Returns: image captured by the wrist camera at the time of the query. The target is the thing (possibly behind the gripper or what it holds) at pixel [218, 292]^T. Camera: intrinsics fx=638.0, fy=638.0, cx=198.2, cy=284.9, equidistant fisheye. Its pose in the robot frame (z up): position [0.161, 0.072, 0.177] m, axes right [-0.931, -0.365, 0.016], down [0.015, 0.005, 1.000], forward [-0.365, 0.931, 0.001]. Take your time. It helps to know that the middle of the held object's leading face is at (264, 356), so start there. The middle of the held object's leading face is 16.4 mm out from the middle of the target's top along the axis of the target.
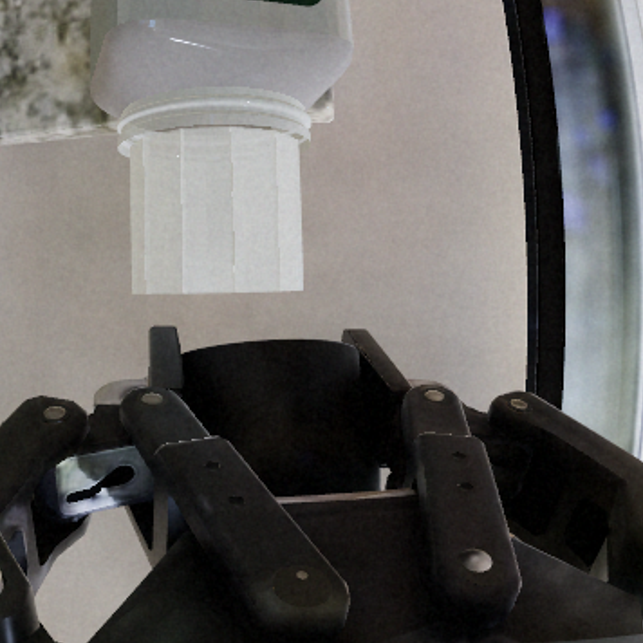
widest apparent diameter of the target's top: 171 px
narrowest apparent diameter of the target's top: 2 px
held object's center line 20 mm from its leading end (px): (268, 436)
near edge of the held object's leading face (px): (266, 338)
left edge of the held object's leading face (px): (170, 361)
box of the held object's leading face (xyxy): [170, 338, 358, 370]
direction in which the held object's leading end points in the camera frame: [-0.04, -0.96, 0.27]
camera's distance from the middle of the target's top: 15.4 cm
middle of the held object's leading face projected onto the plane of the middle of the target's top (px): (263, 291)
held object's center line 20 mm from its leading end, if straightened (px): (264, 434)
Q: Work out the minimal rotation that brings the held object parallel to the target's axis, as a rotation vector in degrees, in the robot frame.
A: [-15, -5, 0]
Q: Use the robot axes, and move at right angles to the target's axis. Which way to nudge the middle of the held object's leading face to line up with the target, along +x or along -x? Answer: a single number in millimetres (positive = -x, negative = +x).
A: -12.2
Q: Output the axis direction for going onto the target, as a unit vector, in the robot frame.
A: [0.00, 0.00, -1.00]
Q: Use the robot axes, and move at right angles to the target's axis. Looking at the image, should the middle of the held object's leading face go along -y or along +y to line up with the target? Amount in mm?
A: 0.3 mm -y
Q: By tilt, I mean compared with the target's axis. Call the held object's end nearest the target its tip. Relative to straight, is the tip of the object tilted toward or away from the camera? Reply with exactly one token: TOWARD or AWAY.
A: AWAY
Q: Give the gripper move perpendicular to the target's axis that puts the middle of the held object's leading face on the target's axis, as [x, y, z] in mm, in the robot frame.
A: [12.2, -0.3, 0.0]
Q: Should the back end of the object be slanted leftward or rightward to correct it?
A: It should be slanted leftward.
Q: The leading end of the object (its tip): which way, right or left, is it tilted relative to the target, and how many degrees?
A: Left, 2°
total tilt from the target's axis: 16 degrees
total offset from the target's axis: 12.3 mm
